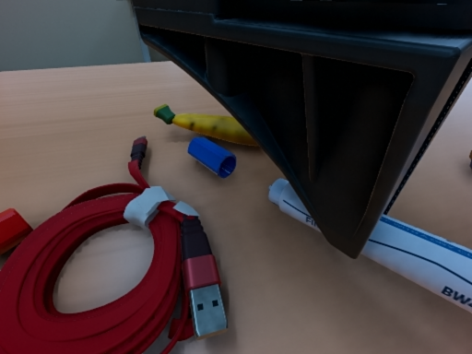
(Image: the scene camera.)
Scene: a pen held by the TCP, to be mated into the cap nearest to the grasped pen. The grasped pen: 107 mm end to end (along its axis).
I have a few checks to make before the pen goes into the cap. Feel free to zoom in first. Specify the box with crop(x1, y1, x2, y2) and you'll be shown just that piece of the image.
crop(180, 110, 300, 230)
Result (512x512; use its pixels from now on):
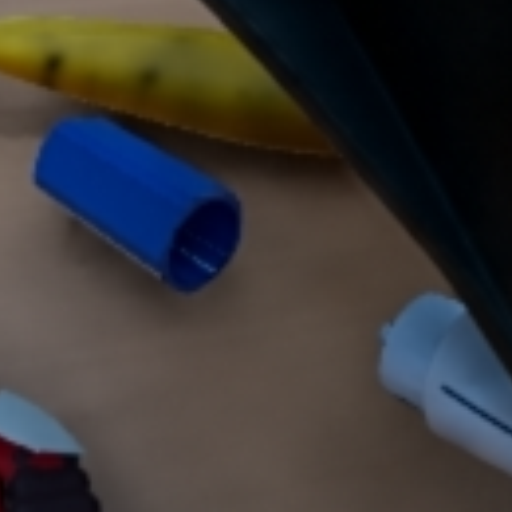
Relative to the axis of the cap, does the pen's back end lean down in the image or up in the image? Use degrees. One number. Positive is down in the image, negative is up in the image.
-5.7
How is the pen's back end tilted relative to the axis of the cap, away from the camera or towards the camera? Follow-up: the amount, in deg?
towards, 8.4°
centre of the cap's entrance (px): [203, 243]
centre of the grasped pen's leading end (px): [383, 330]
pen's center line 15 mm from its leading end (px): [480, 376]
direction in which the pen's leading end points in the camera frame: [-0.68, -0.34, 0.65]
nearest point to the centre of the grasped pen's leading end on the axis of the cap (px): [373, 351]
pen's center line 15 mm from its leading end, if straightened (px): [480, 390]
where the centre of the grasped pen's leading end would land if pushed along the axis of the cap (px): [211, 223]
